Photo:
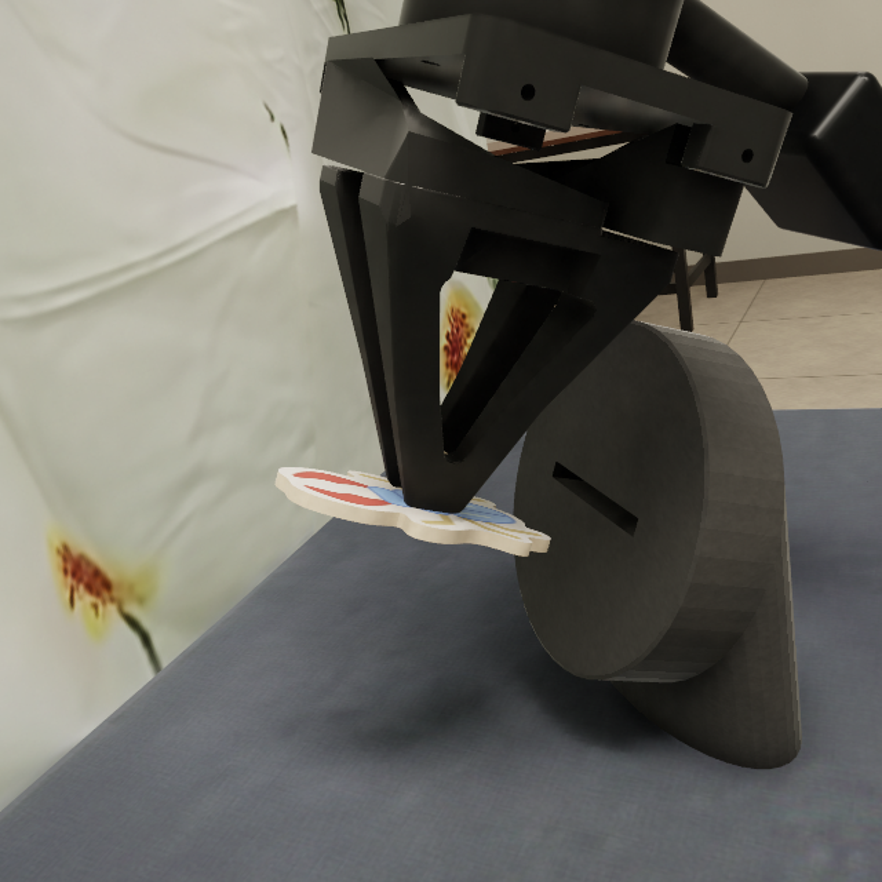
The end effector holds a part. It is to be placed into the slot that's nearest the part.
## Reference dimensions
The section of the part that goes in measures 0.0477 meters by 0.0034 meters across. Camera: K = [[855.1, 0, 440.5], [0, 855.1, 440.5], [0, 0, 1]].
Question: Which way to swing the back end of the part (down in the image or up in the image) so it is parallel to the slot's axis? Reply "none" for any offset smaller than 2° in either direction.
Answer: Down
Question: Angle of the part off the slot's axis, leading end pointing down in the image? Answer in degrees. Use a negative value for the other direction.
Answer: 2.7
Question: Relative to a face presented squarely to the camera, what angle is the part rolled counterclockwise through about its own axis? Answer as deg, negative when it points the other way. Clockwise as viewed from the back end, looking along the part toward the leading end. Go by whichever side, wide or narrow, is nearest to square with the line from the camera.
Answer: -13.4
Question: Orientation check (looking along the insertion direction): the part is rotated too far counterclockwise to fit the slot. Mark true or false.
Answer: True
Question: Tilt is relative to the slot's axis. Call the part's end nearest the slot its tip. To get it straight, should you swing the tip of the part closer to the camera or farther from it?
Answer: closer
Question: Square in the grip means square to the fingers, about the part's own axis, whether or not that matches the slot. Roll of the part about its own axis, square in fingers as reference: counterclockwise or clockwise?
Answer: Counterclockwise
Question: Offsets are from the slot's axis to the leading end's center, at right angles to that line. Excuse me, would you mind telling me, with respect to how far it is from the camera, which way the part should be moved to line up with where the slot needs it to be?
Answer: Farther from the camera
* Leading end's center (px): (517, 524)
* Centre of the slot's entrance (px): (591, 495)
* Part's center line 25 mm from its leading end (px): (437, 511)
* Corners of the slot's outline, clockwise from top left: (556, 460), (638, 518), (633, 537), (551, 476)
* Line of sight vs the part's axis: 54.7°
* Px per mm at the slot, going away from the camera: 1.8
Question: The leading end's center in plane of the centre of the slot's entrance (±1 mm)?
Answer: No
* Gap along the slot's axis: 25 mm
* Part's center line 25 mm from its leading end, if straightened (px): (430, 515)
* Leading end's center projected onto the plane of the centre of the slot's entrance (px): (597, 533)
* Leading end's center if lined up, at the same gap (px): (512, 485)
